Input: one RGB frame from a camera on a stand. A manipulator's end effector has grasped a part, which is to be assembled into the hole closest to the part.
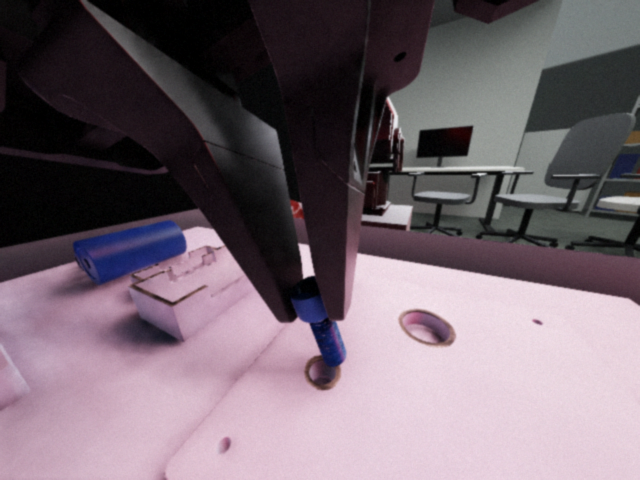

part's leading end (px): (335, 356)
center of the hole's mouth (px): (322, 371)
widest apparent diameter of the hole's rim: 27 px
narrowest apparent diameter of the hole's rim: 26 px
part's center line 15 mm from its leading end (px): (322, 321)
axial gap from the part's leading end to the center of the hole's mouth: 7.4 mm
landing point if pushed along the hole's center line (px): (335, 372)
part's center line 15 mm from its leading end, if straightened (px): (335, 321)

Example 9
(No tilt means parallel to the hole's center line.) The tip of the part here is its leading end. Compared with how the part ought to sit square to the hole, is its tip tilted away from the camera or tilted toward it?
Toward it

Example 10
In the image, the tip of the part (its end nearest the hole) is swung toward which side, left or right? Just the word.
right

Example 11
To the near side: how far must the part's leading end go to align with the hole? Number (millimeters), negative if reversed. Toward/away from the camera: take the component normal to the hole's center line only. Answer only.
-0.5

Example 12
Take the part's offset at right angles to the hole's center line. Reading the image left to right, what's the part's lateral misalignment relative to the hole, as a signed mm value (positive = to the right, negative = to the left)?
+4.4 mm
